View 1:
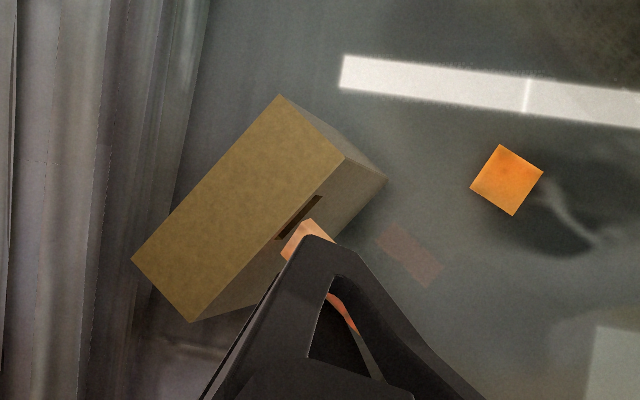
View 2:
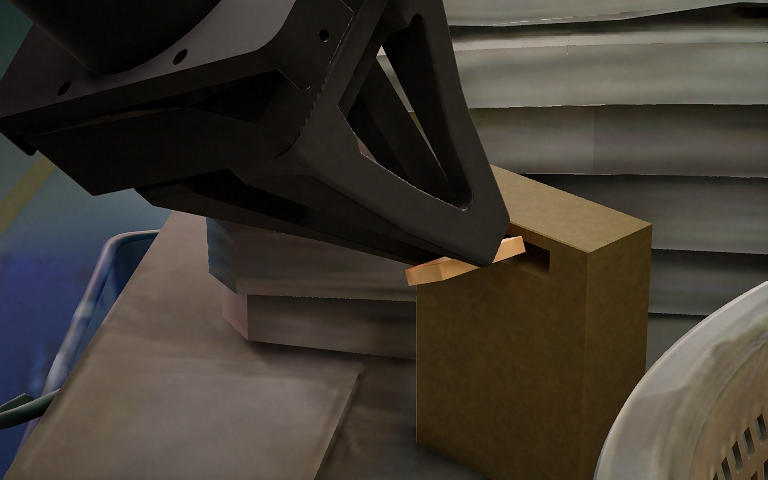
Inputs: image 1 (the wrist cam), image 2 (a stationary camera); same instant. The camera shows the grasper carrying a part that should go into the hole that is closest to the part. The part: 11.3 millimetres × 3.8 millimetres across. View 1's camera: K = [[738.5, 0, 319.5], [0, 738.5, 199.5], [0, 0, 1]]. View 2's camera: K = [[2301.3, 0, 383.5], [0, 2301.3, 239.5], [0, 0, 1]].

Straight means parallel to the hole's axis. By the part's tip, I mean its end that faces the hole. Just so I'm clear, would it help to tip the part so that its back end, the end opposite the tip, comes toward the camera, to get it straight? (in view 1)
No
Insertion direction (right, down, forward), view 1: [-0.70, -0.69, 0.20]
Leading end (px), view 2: (506, 246)
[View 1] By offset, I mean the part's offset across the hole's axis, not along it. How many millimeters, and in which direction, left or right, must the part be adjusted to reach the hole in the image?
4 mm, right
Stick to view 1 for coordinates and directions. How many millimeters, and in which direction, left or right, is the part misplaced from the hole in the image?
4 mm, left
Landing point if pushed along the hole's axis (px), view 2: (515, 243)
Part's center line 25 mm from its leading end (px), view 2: (433, 271)
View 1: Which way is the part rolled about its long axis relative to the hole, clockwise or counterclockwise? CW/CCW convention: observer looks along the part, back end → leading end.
Counterclockwise
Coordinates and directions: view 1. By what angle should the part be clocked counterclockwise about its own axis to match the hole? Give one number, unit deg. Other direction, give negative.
-24.5
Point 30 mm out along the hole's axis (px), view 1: (385, 304)
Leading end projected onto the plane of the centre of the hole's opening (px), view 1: (286, 227)
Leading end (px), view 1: (295, 235)
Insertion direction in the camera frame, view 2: [0.71, -0.29, 0.64]
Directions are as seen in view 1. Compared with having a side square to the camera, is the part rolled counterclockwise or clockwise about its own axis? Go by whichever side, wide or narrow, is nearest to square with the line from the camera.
Counterclockwise
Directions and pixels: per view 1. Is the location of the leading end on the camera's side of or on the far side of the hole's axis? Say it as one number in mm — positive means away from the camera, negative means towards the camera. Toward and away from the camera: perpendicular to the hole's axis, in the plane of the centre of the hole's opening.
-2
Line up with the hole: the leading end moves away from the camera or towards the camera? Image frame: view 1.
Away
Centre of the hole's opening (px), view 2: (525, 256)
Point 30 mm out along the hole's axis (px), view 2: (436, 295)
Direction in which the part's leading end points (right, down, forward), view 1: [-0.69, -0.67, 0.28]
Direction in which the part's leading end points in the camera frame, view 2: [0.70, -0.22, 0.68]
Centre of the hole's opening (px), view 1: (298, 217)
